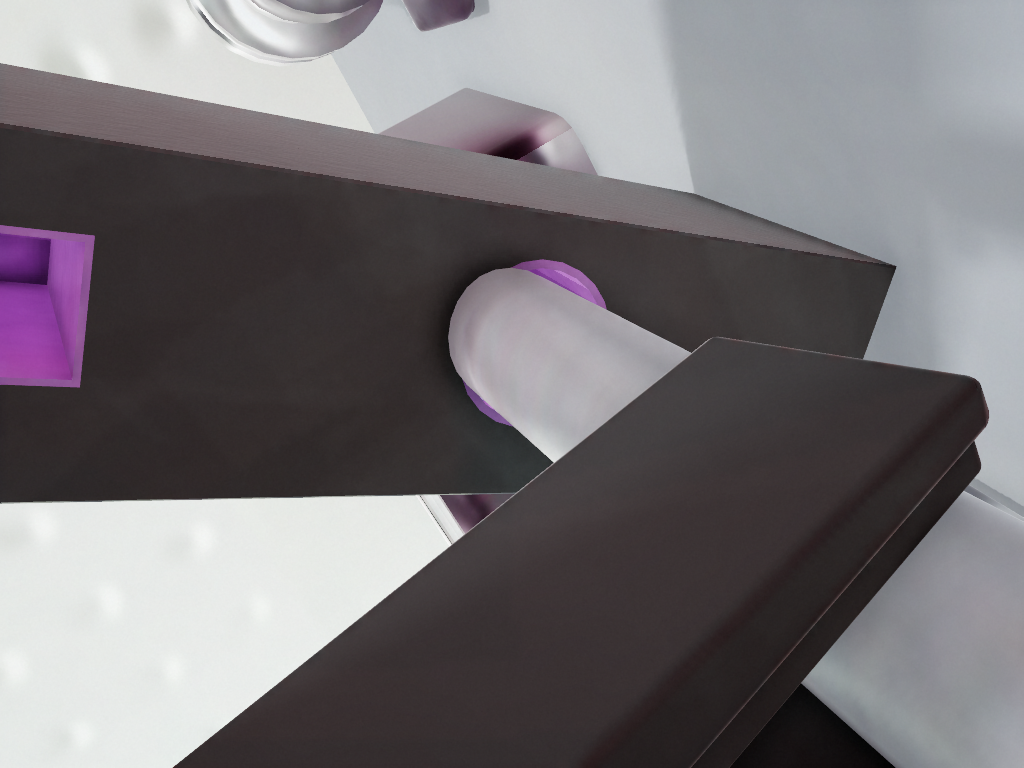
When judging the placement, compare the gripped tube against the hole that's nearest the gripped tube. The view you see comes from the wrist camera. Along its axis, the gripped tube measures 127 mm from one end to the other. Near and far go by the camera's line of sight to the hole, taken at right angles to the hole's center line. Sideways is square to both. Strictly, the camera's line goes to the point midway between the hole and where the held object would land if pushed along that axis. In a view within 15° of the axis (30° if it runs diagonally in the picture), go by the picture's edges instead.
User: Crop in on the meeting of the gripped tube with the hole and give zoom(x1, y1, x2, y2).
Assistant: zoom(260, 70, 740, 550)
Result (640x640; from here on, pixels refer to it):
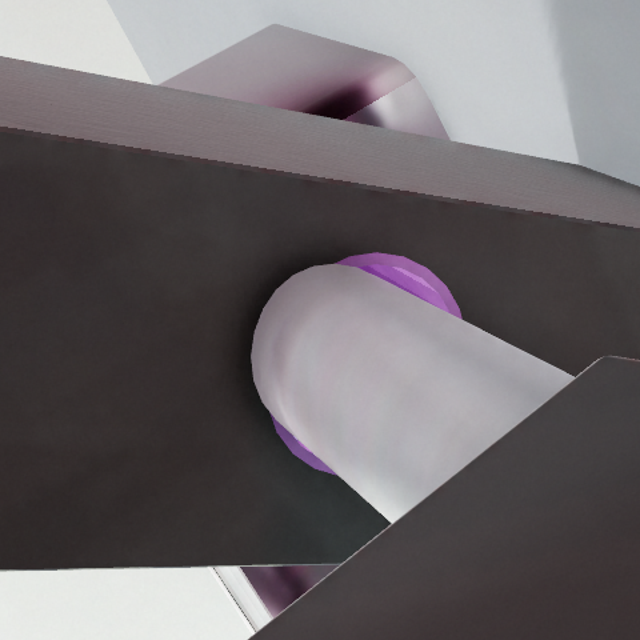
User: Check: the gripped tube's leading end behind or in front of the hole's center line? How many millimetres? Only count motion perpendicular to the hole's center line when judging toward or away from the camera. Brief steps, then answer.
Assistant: Leading end at (331, 351), hole at (371, 368)
Gap along the axis ≈ 2.9 mm
Pushed straight in, it lands at (319, 342)
Its miss has a component of 57.2 px toward the viewer
Scale that way ≈ 7.15 px/mm
Offset = 57.2 / 7.15 = 8.0 mm
=> 8.0 mm in front
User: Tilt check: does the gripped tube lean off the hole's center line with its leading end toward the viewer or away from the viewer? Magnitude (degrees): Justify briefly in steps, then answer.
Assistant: If it were straight, the gripped tube would be seen about 35° from end-on
It's seen about 26° from end-on
Its rear end leans 35 - 26 = 9° toward the viewer, so its leading end points away from the viewer
=> 9° away
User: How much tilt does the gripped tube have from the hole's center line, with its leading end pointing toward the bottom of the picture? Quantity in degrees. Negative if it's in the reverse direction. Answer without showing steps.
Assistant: +1
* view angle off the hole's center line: 37°
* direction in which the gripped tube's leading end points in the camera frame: [-0.37, -0.30, 0.88]
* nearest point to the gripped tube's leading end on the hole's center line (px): (383, 377)
